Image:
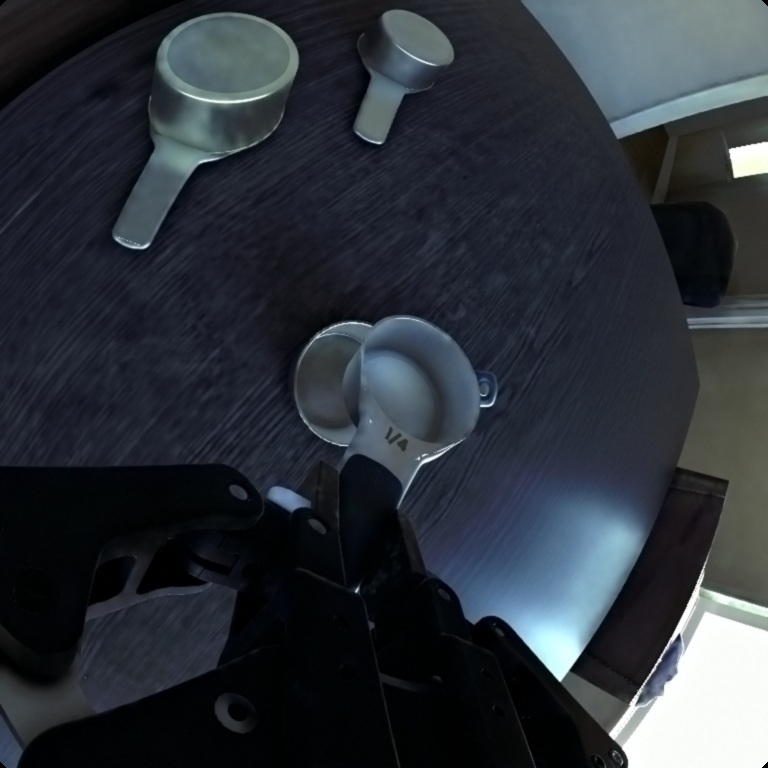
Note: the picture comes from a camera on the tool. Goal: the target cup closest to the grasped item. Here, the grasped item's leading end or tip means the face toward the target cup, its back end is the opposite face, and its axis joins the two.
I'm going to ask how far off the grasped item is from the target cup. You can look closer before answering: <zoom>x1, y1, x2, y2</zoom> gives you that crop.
<zoom>200, 260, 470, 530</zoom>
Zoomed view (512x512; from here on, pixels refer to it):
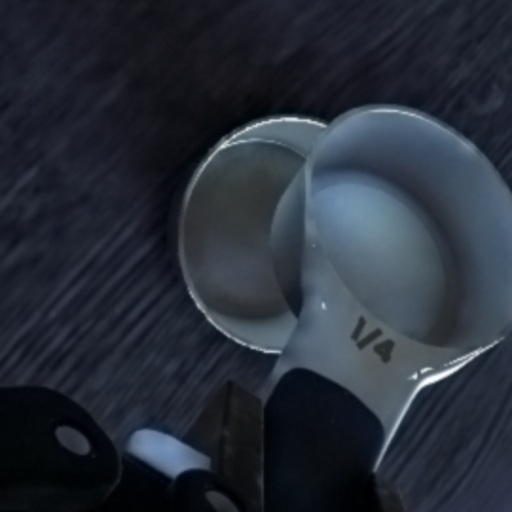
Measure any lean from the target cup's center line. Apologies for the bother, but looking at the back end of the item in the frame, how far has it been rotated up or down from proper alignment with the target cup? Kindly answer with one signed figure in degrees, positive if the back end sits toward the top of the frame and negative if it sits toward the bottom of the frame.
+28°
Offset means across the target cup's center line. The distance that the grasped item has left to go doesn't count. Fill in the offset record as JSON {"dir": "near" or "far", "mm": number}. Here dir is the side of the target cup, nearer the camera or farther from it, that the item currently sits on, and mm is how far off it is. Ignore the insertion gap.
{"dir": "far", "mm": 9}
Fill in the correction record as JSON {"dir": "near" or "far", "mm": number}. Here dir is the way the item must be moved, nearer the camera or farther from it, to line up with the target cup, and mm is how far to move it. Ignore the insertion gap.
{"dir": "near", "mm": 9}
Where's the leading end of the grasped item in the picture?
(370, 264)
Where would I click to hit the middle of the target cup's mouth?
(294, 235)
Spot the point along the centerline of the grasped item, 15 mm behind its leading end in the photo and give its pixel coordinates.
(404, 239)
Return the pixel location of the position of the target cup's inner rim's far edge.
(391, 251)
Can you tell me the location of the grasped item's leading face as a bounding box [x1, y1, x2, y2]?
[267, 166, 460, 373]
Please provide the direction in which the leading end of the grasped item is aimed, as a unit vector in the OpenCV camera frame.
[-0.49, 0.41, 0.77]
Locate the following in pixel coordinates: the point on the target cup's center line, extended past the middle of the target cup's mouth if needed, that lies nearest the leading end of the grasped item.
(342, 241)
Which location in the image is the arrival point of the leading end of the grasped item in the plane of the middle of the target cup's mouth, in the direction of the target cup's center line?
(320, 255)
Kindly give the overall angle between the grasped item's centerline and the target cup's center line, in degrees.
28 degrees
